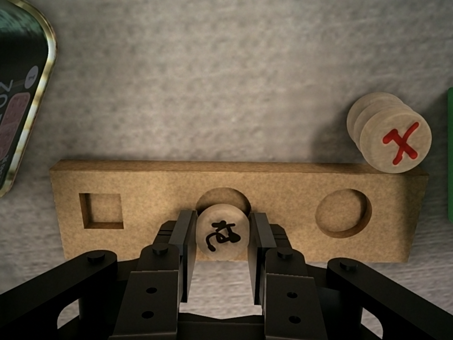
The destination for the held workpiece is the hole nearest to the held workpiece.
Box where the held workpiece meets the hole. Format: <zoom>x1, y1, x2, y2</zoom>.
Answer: <zoom>140, 170, 290, 320</zoom>
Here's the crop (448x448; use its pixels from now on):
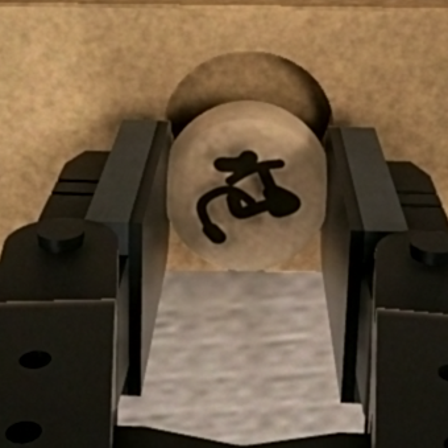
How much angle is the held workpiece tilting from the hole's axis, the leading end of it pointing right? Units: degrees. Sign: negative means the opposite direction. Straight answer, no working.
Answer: 0
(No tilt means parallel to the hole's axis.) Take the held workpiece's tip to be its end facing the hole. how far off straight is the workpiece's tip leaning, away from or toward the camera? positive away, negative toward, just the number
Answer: +9°
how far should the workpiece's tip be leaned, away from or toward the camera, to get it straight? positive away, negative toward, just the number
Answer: -9°
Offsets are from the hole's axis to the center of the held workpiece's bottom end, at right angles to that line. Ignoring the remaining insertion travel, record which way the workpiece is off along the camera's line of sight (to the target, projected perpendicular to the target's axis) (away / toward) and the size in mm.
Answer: Away, 6.6 mm
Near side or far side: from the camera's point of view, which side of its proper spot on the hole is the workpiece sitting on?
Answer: Far side
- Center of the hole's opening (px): (248, 128)
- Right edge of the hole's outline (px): (333, 127)
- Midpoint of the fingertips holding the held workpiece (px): (247, 205)
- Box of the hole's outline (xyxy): [163, 50, 333, 200]
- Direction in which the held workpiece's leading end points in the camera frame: [0.00, -0.24, 0.97]
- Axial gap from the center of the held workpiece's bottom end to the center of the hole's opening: 1.7 mm
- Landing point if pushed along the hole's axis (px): (247, 165)
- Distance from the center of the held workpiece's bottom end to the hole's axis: 6.6 mm
